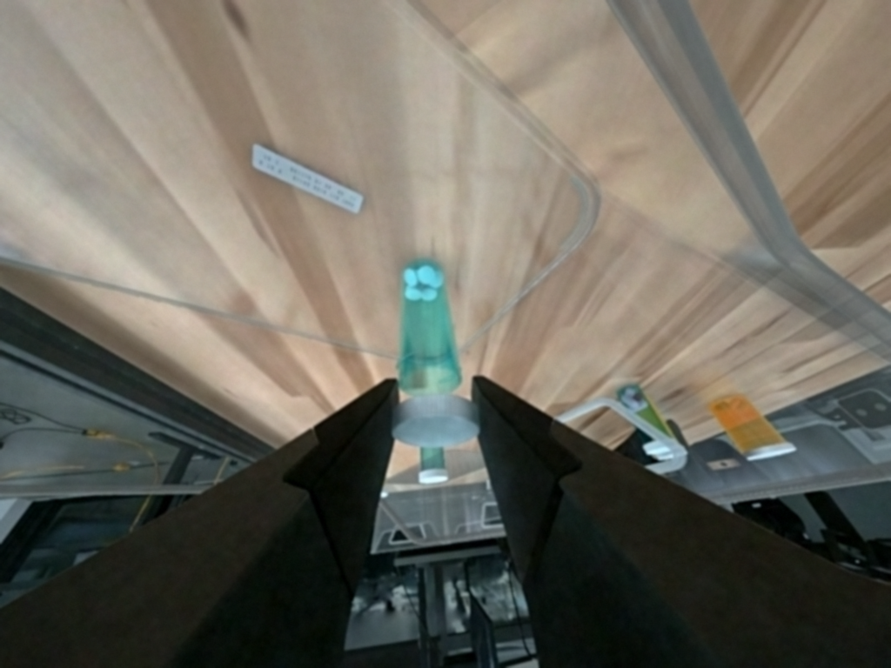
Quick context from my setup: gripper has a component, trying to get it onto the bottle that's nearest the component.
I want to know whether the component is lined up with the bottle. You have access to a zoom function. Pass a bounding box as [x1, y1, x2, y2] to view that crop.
[360, 290, 510, 440]
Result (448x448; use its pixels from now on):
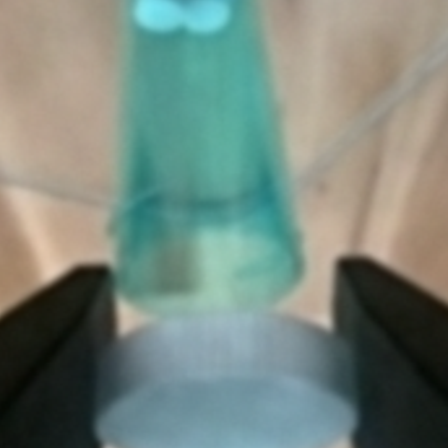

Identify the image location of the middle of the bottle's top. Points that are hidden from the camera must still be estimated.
[210, 280]

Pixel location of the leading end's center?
[226, 366]

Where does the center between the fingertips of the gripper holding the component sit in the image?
[224, 278]

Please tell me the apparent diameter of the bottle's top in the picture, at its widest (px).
191 px

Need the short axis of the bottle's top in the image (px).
92 px

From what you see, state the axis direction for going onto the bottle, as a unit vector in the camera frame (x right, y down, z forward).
[-0.10, -0.77, 0.62]

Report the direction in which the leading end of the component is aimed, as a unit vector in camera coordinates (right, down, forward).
[-0.04, -0.76, 0.65]

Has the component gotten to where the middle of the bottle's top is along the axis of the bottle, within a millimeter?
No

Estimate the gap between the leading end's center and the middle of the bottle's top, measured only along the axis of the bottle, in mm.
12.9 mm

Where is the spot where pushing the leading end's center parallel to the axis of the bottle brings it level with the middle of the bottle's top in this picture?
[217, 259]

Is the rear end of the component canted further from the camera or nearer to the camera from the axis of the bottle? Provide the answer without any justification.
Nearer

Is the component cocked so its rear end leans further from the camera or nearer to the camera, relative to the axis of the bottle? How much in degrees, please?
Nearer, 1.6 degrees

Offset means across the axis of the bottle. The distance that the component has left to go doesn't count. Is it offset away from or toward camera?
Toward

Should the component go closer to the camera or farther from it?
Farther

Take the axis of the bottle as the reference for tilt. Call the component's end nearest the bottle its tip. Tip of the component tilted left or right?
Right

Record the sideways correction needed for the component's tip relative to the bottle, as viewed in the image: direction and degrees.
Left, 3.3°

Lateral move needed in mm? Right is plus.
-1.0 mm

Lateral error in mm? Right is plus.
1.0 mm

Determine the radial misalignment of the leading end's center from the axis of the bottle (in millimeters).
4.9 mm
